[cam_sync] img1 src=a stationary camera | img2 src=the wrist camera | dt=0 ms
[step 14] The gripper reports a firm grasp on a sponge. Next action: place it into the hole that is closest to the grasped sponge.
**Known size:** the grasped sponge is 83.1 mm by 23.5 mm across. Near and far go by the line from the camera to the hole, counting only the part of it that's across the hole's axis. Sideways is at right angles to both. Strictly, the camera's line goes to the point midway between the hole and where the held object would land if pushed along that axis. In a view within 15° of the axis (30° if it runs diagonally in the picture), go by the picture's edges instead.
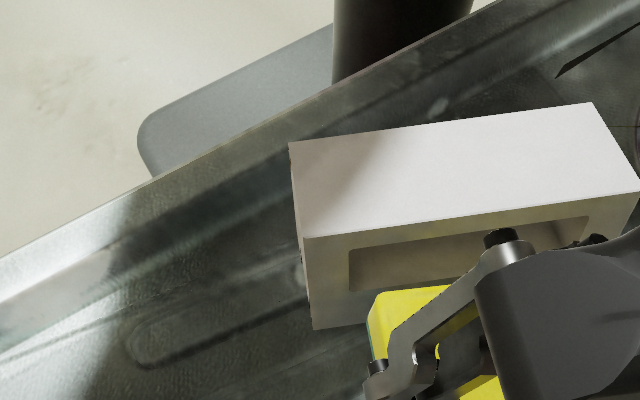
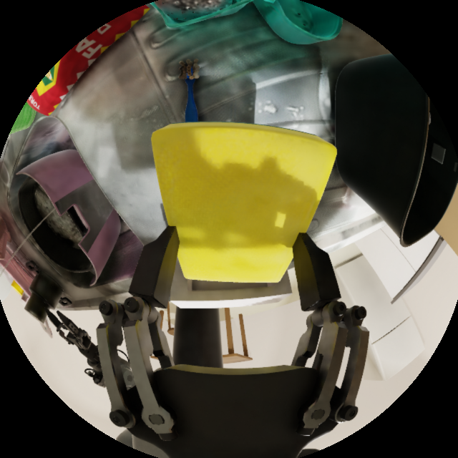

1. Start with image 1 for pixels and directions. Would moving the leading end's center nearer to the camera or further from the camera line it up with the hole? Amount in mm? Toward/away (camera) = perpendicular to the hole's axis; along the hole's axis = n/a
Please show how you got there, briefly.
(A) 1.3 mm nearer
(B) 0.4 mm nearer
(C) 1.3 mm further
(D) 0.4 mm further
Image 1: leading end at [482, 290], hole at [465, 255]
Image 2: leading end at [232, 271], hole at [232, 275]
Let g be the gap along the axis, d the offset away from image 1's camera, and s the offset to the right in image 1
s ≈ 1.5 mm
In image 1 it looks 13.7 mm out along the axis: 0.85 g + 0.52 d = 13.7
In image 2 it looks -0.5 mm across the axis (right is positive): -0.57 d - 0.82 s = -0.5
Solving: g = 16.9 mm, d = -1.3 mm
Answer: C
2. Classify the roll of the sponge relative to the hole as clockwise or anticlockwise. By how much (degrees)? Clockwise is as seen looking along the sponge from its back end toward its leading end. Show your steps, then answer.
Across its leading end, its midline runs from [370, 303] to [589, 278]
Matched to the hole, that would run from [369, 307] to [594, 274]
So it's rolled about 6° clockwise
Answer: clockwise, 6°
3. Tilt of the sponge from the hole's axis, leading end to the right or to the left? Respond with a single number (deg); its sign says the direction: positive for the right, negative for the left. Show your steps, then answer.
Leading end at [482, 290]
10 mm back along its center line: [490, 317]
If it were straight, that would be at [491, 315]
The difference has a component of 1.7 px to the left
At about 2.96 px/mm, that's 1.7 / 2.96 = 0.6 mm
Its back end leans asin(0.6 / 10) = 3° that way, so its leading end points to the right
Answer: 3
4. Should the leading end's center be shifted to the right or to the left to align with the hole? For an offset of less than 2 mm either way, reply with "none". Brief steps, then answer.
Leading end at [482, 290], hole at [465, 255]
Gap along the axis ≈ 16.8 mm
Pushed straight in, it lands at [469, 252]
Its miss has a component of 4.2 px to the right
Scale that way ≈ 2.74 px/mm
Offset = 4.2 / 2.74 = 1.5 mm
Answer: none
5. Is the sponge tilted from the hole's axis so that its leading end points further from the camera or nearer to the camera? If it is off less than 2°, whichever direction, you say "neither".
nearer
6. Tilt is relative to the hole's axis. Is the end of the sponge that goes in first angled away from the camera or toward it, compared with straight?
toward
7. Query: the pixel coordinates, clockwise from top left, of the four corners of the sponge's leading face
[376, 290], [604, 265], [575, 290], [365, 315]
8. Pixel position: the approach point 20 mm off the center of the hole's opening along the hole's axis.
[482, 301]
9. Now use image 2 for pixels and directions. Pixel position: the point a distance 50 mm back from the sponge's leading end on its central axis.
[237, 231]
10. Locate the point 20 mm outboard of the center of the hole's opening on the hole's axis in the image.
[234, 268]
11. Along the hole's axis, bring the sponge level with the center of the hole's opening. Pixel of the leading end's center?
[231, 277]
